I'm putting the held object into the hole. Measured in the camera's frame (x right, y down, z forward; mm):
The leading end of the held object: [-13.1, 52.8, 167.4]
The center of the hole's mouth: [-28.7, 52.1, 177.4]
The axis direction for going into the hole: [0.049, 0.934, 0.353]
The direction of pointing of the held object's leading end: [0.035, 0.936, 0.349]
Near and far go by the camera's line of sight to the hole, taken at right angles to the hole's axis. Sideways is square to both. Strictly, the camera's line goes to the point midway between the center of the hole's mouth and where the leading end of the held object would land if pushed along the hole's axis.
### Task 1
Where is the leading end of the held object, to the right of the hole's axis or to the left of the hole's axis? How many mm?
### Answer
right, 14 mm
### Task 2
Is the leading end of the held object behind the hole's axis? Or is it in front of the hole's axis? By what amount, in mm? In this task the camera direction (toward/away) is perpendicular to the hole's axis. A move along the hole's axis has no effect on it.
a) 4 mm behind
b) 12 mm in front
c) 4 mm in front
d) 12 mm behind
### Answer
b
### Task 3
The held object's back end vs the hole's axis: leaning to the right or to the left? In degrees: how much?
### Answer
right, 1°
